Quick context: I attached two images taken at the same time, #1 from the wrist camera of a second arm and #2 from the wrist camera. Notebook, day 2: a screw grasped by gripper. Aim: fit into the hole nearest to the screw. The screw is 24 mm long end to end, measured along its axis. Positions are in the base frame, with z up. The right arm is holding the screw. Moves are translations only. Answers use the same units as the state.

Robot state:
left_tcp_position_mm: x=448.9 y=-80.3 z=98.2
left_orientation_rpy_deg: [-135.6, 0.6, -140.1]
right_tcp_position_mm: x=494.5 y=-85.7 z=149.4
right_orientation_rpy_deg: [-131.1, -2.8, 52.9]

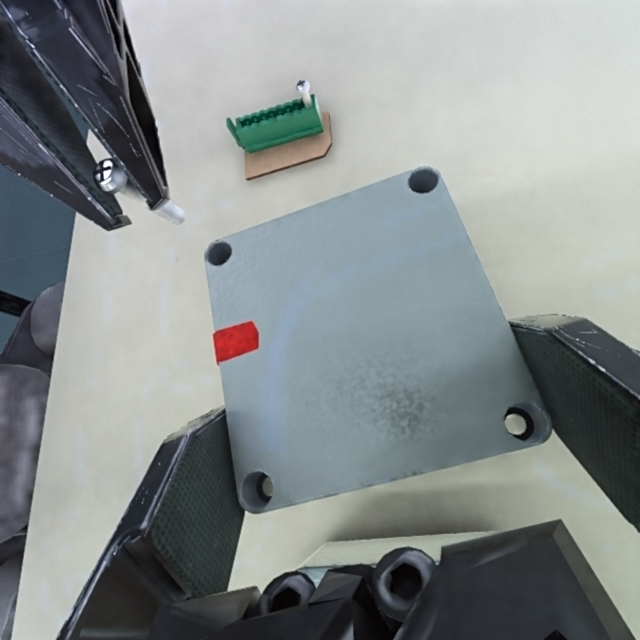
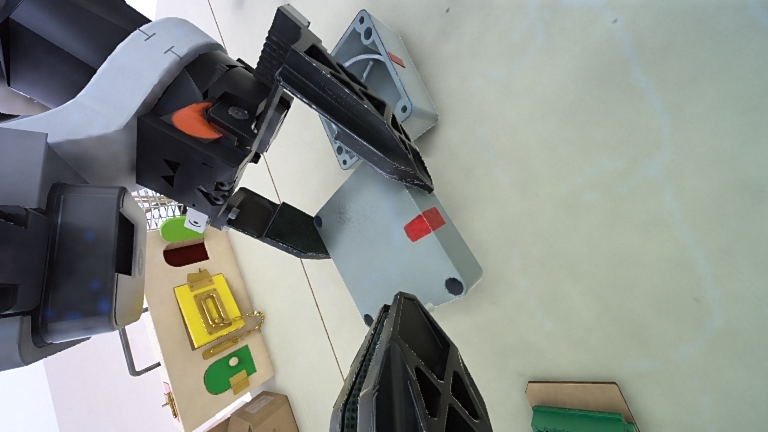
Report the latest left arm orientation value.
[-135.6, 0.6, -140.1]

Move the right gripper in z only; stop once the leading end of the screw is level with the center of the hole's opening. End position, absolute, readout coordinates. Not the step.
x=494.5 y=-85.7 z=128.8
